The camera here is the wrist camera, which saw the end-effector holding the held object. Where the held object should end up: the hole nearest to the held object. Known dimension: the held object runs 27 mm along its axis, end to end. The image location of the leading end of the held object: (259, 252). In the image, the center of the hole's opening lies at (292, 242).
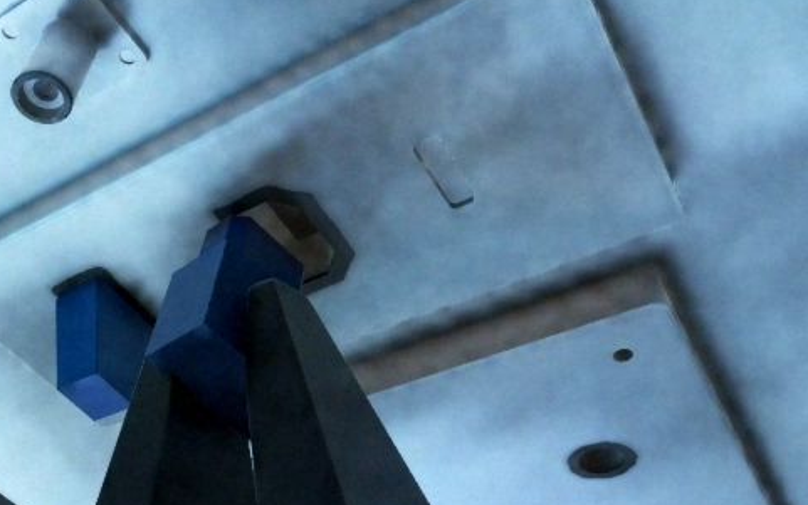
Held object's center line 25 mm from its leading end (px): (231, 376)
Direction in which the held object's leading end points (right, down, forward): [0.16, -0.60, 0.79]
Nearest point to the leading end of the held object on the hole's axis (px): (291, 256)
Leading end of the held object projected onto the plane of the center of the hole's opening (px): (261, 237)
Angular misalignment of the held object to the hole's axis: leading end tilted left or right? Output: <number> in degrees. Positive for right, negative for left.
5
